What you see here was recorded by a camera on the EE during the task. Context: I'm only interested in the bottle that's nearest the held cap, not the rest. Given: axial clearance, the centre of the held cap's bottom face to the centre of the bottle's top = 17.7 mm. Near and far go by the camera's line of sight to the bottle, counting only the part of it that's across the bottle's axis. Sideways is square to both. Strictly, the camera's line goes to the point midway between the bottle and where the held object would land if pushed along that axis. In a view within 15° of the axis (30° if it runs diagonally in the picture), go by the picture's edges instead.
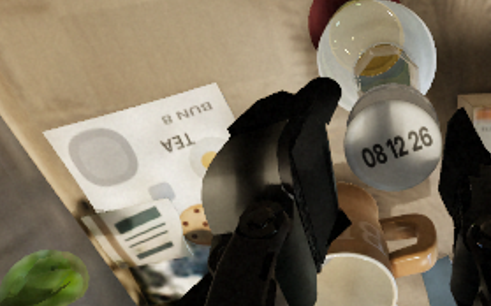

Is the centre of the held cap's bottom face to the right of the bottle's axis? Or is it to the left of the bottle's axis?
left

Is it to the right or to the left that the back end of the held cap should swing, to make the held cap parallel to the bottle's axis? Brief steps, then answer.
Leading end at (393, 127)
20 mm back along its center line: (393, 147)
If it were straight, that would be at (401, 148)
The difference has a component of 6.8 px to the left
At about 3.27 px/mm, that's 6.8 / 3.27 = 2.1 mm
Its back end leans asin(2.1 / 20) = 6° that way, so its leading end points to the right
=> right

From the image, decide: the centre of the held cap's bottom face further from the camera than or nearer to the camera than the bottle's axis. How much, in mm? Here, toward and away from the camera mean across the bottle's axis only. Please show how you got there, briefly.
Leading end at (393, 127), bottle at (388, 84)
Gap along the axis ≈ 17.7 mm
Pushed straight on, it lands at (388, 112)
Its miss has a component of 26.2 px further from the camera
Scale that way ≈ 2.44 px/mm
Offset = 26.2 / 2.44 = 10.7 mm
=> 10.7 mm further
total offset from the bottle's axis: 11.8 mm
